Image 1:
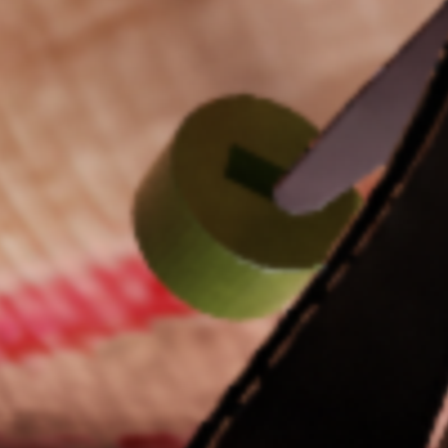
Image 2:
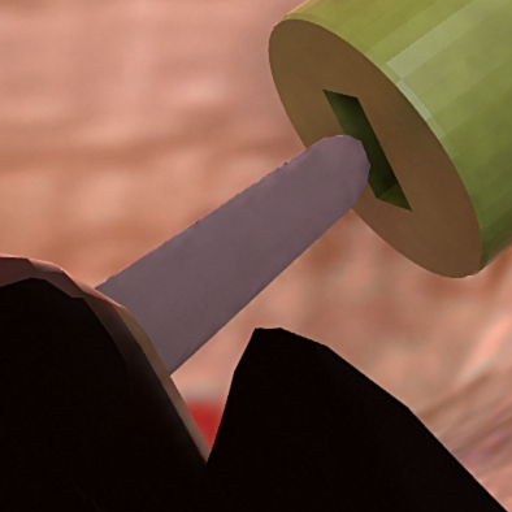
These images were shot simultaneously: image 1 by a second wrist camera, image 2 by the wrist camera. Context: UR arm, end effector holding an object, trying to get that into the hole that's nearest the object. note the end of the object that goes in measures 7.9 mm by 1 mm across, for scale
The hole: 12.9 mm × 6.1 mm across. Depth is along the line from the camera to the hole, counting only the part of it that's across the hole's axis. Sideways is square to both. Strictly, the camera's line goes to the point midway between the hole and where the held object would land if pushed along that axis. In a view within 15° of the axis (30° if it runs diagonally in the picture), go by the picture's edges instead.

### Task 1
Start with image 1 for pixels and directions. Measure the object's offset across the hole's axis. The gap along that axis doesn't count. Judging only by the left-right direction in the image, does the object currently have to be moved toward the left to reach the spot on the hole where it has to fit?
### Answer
Yes
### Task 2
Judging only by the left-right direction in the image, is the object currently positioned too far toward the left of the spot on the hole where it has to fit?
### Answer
No
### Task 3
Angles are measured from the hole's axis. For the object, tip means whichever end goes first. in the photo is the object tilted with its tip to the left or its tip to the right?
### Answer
left
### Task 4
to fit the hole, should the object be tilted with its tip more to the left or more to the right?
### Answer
right
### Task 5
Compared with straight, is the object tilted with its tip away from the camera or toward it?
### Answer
It's tilted with its tip away from the camera.
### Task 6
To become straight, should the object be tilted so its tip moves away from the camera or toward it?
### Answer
It should be tilted so its tip moves toward the camera.
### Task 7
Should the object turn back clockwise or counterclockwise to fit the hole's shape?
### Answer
clockwise
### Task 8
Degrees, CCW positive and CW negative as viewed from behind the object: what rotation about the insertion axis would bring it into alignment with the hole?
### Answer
-6°
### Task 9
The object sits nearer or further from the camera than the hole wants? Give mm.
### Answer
Nearer, 3.4 mm.
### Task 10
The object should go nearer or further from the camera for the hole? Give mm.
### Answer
Further, 3.4 mm.
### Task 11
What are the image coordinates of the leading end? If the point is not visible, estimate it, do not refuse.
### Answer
x=284, y=207
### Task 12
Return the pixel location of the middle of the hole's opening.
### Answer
x=267, y=180
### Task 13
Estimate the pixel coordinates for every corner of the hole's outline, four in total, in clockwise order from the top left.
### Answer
x=231, y=143, x=312, y=183, x=304, y=216, x=221, y=176
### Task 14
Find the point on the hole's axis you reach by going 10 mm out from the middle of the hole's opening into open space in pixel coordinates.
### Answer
x=298, y=144
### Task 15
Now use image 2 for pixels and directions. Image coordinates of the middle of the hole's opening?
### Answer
x=367, y=150
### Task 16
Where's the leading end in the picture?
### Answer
x=366, y=151
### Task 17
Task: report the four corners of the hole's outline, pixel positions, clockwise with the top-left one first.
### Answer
x=320, y=86, x=357, y=97, x=414, y=215, x=376, y=198
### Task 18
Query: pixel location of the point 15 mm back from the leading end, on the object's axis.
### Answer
x=232, y=248
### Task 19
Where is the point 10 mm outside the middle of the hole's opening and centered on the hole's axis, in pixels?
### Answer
x=281, y=214
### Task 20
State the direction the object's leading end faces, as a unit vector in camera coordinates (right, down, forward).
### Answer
[0.79, -0.52, 0.32]
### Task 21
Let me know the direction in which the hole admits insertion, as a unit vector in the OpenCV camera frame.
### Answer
[0.80, -0.56, 0.21]
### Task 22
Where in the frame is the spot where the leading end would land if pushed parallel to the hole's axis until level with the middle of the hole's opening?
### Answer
x=385, y=137
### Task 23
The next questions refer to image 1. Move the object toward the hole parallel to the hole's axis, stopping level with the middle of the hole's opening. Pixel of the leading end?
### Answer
x=277, y=214
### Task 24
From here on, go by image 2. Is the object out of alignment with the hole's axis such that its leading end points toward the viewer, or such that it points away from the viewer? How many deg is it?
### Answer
Away, 7 degrees
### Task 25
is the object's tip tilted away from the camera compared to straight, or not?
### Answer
yes
